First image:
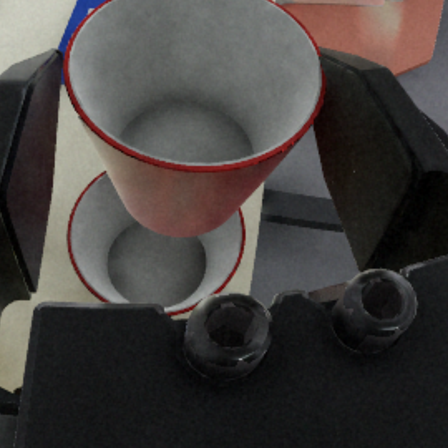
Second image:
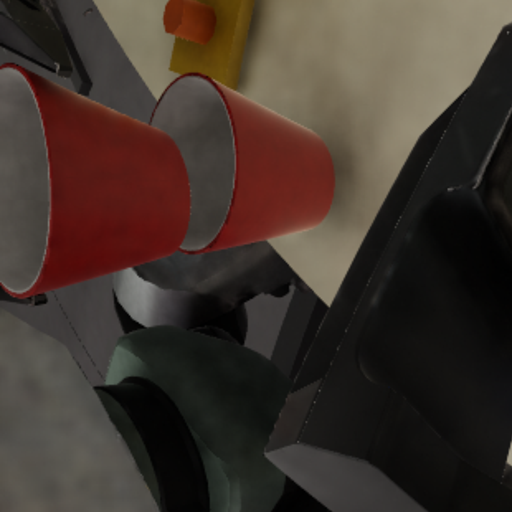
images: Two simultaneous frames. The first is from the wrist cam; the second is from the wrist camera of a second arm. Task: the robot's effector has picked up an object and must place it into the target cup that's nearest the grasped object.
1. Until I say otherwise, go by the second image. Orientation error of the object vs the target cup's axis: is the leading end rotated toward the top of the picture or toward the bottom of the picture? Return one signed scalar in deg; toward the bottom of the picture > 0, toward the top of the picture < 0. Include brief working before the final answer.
Leading end at (155, 192)
30 mm back along its center line: (69, 186)
If it were straight, that would be at (66, 178)
The difference has a component of 7.3 px toward the bottom of the picture
At about 4.03 px/mm, that's 7.3 / 4.03 = 1.8 mm
Its rear end leans asin(1.8 / 30) = 3° that way, so its leading end points toward the top of the picture
Answer: -3
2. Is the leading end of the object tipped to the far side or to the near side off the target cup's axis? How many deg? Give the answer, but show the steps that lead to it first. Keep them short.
Leading end at (155, 192)
30 mm back along its center line: (69, 186)
If it were straight, that would be at (66, 178)
The difference has a component of 3.1 px to the near side
At about 1.57 px/mm, that's 3.1 / 1.57 = 2.0 mm
Its rear end leans asin(2.0 / 30) = 4° that way, so its leading end points to the far side
Answer: far side, 4 degrees
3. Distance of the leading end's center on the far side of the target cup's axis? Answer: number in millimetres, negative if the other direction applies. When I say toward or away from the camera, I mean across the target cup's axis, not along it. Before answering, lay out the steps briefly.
The second image: leading end at (155, 192), target cup at (186, 162)
The first image: leading end at (181, 181), target cup at (156, 231)
Let g be the gap along the axis, d the offset away from the second image's camera, and s the offset downward in the second image
s ≈ 9.8 mm
In the second image it looks 9.0 mm out along the axis: 0.83 g + 0.56 d - 0.01 s = 9.0
In the first image it looks 14.0 mm out along the axis: 0.33 g - 0.9 d + 0.28 s = 14.0
Solving: g = 15.6 mm, d = -6.8 mm
Answer: -6.8
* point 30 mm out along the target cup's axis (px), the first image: (155, 192)
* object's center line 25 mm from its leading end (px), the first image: (188, 129)
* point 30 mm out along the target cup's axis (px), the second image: (105, 147)
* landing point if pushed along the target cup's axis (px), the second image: (197, 198)
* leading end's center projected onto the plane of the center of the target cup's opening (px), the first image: (179, 202)
